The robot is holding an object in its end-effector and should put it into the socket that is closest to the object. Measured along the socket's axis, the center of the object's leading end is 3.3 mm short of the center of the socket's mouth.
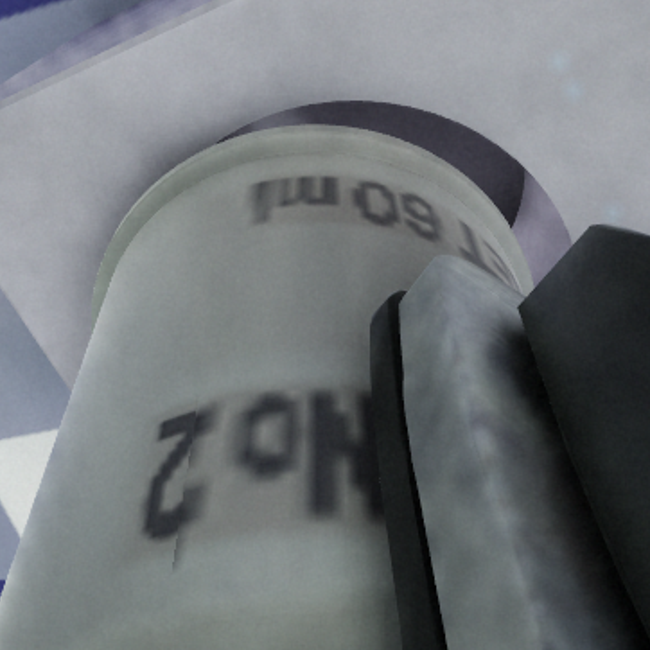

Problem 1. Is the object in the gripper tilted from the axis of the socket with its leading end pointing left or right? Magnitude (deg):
left, 5 degrees

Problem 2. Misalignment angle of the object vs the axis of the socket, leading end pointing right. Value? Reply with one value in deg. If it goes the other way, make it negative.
-5

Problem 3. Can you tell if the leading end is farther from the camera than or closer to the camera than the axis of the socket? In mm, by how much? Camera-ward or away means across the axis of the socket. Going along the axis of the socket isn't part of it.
farther, 0.4 mm

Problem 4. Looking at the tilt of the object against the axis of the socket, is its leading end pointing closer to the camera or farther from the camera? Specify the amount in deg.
0 degrees

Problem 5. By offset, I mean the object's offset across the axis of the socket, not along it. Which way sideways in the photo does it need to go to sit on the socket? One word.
right

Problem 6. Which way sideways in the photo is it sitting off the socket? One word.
left

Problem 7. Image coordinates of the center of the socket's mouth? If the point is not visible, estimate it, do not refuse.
[351, 317]

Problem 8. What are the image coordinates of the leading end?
[312, 333]

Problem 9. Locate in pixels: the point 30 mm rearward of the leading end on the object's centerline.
[316, 553]

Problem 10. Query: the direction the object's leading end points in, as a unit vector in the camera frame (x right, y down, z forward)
[0.02, -0.50, 0.87]

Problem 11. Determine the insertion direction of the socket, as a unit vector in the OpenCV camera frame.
[0.11, -0.49, 0.87]

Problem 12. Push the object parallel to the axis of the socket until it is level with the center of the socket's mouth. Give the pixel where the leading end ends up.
[314, 316]

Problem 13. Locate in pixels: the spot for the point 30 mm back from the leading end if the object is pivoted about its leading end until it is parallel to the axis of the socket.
[279, 550]

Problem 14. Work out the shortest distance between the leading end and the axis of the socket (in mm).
4.0 mm
